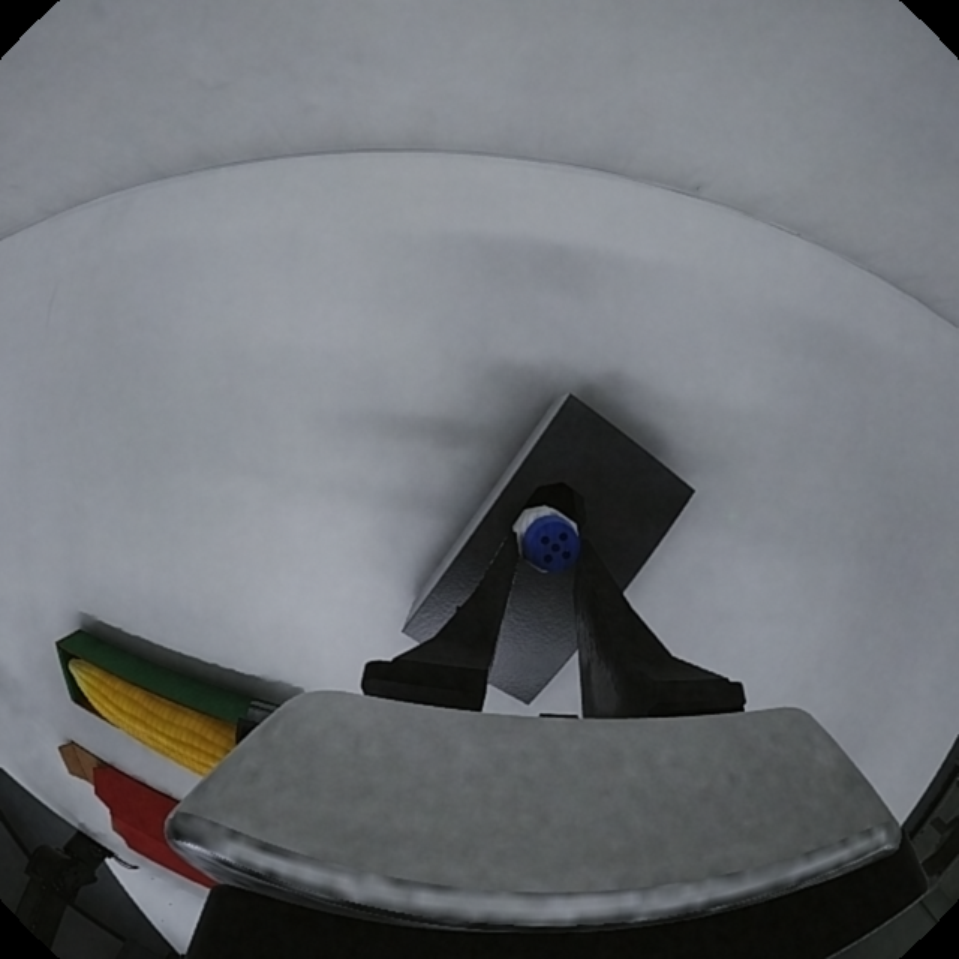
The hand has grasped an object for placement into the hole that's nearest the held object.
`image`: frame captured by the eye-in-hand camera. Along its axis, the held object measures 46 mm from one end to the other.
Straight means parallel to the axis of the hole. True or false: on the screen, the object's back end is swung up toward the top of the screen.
True
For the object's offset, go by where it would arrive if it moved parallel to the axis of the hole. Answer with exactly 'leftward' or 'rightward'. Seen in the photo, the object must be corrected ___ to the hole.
rightward
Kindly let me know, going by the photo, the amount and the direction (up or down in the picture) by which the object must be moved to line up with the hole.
Up, 7.3 mm
